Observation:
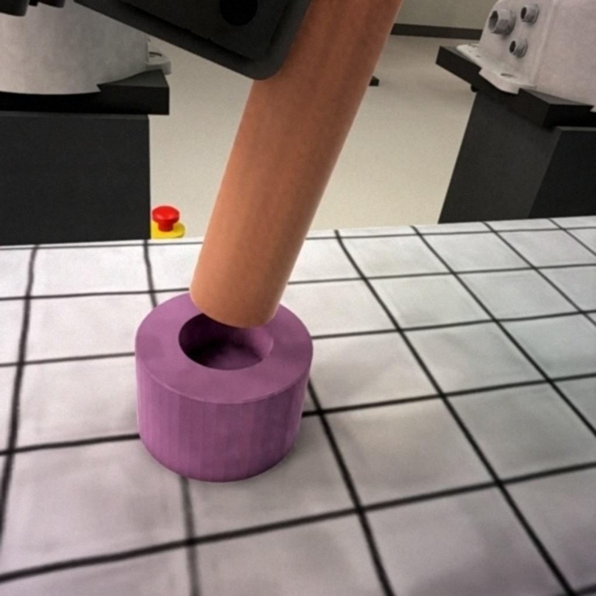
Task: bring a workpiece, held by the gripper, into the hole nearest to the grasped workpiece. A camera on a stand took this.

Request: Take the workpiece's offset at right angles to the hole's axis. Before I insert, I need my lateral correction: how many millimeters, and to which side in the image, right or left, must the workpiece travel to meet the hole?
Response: 0.7 mm, left
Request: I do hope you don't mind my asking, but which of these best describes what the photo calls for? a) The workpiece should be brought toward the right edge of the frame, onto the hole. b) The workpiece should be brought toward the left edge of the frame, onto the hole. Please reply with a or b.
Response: b
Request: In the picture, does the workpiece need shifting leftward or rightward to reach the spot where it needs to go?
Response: It needs shifting leftward.
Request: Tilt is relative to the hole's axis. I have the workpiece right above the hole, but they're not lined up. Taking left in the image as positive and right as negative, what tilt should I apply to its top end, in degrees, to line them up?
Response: 13°
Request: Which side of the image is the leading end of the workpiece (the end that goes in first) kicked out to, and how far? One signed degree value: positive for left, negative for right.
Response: 13°
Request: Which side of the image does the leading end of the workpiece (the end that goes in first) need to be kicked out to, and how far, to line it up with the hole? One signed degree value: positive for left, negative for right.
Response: -13°
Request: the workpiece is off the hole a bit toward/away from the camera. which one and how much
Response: away, 4.3 mm
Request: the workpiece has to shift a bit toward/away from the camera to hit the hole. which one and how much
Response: toward, 4.3 mm
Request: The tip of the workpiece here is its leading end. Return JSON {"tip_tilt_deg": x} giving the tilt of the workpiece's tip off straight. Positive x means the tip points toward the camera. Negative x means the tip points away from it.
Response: {"tip_tilt_deg": 4}
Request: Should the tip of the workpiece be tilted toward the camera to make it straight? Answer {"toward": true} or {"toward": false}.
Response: {"toward": false}
